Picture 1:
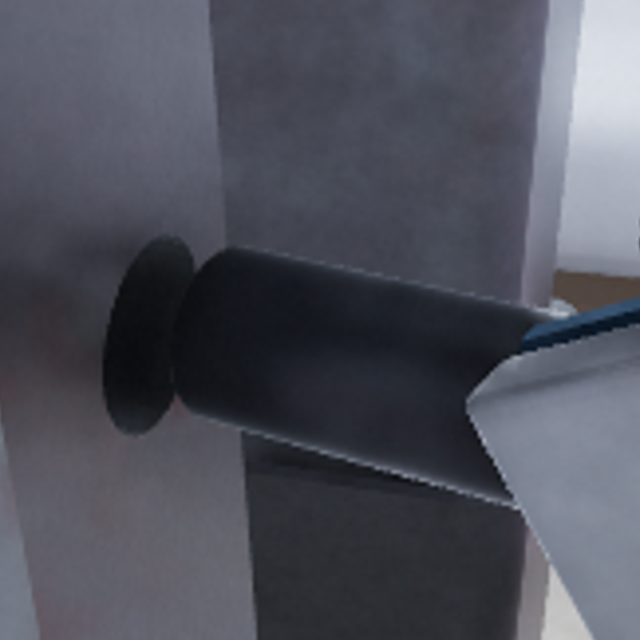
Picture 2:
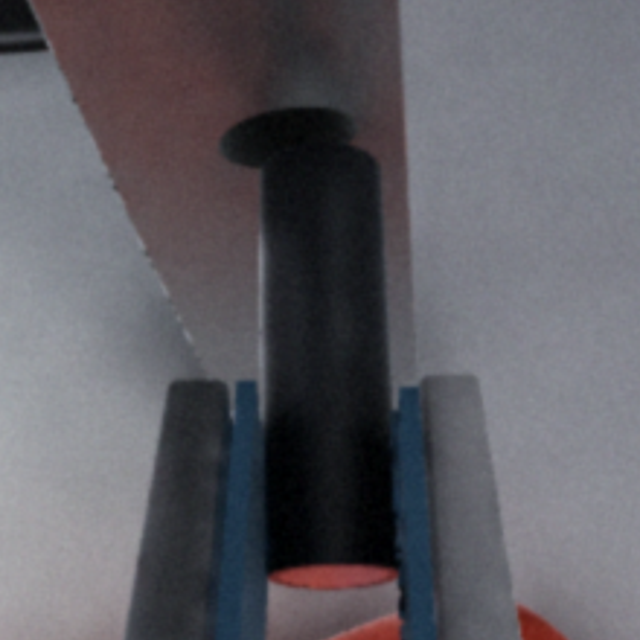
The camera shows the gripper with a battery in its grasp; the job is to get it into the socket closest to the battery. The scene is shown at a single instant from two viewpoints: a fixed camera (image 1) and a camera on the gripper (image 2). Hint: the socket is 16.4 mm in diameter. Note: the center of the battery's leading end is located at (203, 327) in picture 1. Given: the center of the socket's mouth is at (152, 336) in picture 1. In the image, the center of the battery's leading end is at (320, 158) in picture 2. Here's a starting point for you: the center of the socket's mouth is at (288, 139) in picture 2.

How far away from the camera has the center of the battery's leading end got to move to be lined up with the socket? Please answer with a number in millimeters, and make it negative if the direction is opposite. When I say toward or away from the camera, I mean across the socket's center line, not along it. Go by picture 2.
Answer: -1
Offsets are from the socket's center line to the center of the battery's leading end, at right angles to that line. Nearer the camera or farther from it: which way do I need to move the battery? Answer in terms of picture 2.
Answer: Nearer the camera.
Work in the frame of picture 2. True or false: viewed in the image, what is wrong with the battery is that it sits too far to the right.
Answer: True
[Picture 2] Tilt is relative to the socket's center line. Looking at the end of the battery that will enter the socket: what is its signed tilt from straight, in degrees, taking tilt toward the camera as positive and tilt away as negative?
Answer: -3°
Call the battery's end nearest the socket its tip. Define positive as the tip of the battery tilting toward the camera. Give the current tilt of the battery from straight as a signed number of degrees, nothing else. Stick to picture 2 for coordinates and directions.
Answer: -3
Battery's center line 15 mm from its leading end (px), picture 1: (367, 368)
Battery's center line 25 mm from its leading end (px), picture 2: (326, 355)
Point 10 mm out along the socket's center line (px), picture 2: (301, 215)
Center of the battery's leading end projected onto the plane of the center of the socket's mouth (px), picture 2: (316, 136)
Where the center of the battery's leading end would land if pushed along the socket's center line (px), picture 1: (171, 321)
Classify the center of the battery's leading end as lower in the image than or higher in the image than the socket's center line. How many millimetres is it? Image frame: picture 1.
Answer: 2 mm higher
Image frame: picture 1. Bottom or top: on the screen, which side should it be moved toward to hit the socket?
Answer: bottom
